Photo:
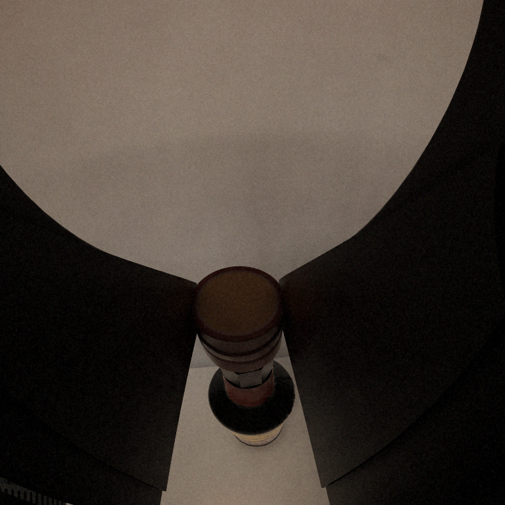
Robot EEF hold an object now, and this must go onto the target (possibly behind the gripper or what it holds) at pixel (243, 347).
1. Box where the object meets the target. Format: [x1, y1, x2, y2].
[180, 270, 330, 420]
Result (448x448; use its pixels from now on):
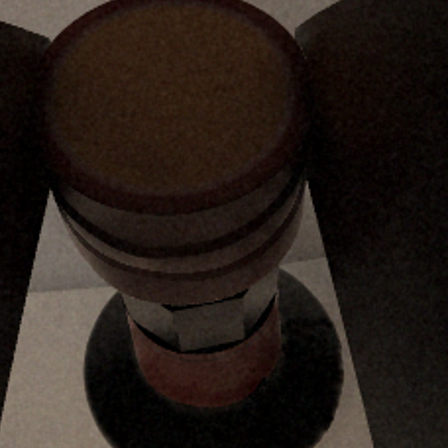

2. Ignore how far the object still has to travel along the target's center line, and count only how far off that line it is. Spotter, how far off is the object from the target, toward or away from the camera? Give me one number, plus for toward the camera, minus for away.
+2.6 mm

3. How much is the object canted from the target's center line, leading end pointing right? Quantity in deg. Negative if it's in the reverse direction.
-1

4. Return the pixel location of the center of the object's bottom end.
(183, 200)

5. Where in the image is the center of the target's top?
(190, 229)

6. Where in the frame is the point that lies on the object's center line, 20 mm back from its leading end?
(171, 111)

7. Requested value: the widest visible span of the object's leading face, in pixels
236 px

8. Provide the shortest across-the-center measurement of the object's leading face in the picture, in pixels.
201 px

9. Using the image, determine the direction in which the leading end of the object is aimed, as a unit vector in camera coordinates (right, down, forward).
[0.04, 0.76, 0.65]

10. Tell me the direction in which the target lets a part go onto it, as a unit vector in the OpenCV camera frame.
[0.04, 0.72, 0.69]

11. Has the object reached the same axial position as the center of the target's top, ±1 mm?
no

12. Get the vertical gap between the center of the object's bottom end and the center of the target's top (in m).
0.0144 m

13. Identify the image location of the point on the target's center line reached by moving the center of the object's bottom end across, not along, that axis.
(183, 184)

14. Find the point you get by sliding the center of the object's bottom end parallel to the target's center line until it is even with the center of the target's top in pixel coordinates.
(191, 244)

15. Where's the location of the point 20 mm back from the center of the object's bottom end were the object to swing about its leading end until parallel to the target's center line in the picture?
(170, 118)
